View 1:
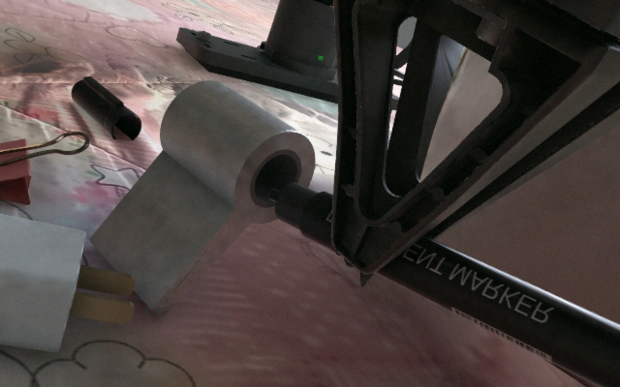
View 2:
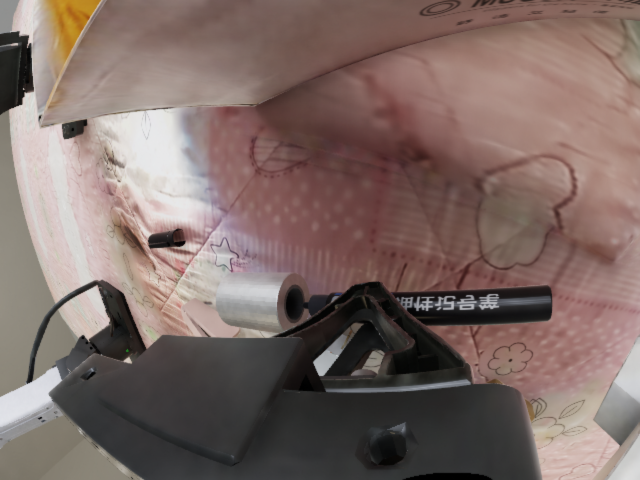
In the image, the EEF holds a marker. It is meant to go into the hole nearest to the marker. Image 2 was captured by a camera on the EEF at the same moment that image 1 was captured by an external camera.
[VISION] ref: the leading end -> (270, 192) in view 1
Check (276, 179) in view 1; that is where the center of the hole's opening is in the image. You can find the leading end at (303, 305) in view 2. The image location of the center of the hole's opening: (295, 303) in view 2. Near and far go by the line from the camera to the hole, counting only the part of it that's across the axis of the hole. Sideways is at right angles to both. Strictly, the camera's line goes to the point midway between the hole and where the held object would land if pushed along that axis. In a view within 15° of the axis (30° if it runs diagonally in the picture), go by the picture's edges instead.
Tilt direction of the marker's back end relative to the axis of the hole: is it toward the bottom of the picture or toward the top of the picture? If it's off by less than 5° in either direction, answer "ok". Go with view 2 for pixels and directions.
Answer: ok

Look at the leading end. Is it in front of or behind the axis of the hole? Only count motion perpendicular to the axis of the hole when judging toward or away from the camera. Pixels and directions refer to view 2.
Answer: Behind

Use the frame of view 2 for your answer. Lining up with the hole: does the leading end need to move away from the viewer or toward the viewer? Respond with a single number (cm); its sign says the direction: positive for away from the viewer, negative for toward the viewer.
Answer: -0.5

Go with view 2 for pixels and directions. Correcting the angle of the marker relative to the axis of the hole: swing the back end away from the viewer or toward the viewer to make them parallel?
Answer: Away

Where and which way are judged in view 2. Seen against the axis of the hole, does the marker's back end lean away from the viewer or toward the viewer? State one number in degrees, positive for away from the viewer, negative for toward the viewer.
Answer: -9

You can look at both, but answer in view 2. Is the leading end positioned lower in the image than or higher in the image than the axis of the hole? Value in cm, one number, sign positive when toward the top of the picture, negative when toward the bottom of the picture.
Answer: 0.0

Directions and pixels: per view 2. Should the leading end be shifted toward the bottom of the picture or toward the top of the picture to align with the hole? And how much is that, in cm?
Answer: 0.0 cm
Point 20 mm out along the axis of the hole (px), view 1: (321, 211)
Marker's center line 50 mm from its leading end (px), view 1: (413, 261)
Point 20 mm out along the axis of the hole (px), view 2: (332, 305)
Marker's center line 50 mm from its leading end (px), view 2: (399, 308)
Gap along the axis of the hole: 0.2 cm
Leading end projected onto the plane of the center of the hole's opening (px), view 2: (299, 305)
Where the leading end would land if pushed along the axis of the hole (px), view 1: (265, 189)

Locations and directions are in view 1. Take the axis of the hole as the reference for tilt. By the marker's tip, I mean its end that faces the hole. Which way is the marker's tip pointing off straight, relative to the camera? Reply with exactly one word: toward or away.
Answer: toward

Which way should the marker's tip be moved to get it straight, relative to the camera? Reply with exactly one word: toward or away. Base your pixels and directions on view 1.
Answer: away
